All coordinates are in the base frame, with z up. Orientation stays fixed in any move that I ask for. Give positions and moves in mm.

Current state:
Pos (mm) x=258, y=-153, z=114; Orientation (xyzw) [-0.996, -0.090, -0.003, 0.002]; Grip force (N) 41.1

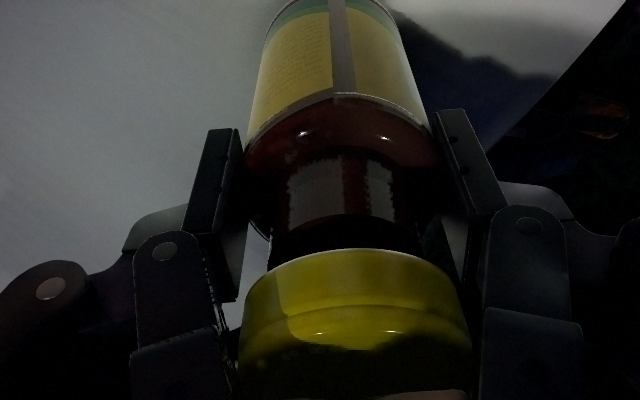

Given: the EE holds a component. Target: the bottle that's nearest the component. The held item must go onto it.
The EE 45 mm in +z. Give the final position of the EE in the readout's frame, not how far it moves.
x=258, y=-153, z=159
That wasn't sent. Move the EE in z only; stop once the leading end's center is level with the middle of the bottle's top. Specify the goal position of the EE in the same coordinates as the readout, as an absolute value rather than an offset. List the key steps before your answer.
Now at x=258, y=-153, z=114
Move by x=0, y=0, z=-10
x: 258 + 0 = 258
y: -153 + 0 = -153
z: 114 - 10 = 104
Answer: x=258, y=-153, z=104
